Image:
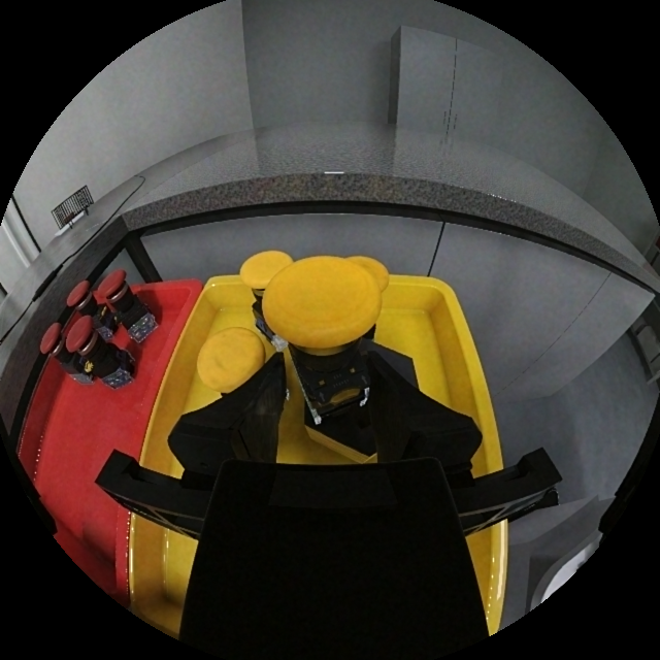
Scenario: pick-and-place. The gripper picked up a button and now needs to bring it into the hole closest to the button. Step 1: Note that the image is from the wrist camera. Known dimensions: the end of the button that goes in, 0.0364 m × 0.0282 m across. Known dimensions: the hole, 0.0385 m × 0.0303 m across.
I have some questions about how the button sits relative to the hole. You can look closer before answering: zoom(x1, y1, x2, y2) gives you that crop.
zoom(200, 210, 470, 480)
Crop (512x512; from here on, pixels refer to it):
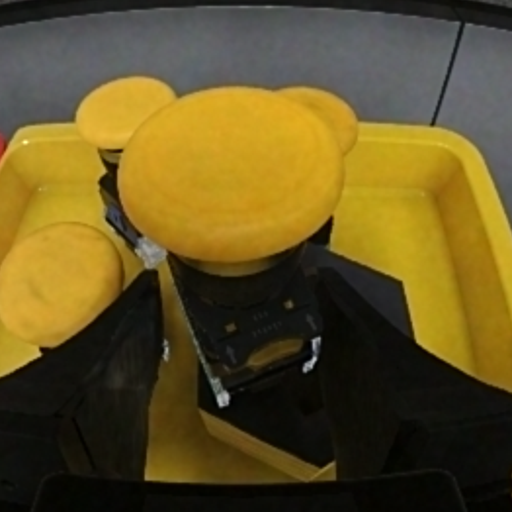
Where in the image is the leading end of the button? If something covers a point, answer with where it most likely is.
(245, 341)
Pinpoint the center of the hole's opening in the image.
(310, 340)
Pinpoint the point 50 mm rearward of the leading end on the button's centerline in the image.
(235, 238)
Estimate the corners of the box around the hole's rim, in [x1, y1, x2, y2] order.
[234, 272, 387, 419]
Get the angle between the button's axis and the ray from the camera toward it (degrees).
24°
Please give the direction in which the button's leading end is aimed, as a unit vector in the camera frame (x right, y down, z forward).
[0.03, 0.62, 0.79]
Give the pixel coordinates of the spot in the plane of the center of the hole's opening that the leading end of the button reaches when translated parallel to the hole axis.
(245, 346)
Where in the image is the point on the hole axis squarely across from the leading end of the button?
(311, 335)
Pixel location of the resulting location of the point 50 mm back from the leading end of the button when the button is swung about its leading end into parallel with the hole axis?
(240, 240)
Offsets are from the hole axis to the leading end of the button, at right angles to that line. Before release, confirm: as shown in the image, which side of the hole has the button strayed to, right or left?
Left
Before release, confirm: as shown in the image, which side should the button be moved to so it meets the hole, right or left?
Right
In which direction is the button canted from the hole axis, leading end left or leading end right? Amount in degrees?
Right, 1°
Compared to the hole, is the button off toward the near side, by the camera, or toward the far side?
Toward the near side, 4 mm.
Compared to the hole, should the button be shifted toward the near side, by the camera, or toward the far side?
Toward the far side, 4 mm.
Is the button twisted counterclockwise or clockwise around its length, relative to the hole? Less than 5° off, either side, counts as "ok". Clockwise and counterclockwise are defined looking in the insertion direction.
Clockwise
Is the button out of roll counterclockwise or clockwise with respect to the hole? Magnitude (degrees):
Clockwise, 9°
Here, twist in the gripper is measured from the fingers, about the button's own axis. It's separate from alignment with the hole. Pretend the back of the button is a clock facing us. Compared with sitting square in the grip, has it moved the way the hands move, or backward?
It has moved backward, 22°.
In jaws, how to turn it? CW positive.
+22°
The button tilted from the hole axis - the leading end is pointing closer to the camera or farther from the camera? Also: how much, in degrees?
0°
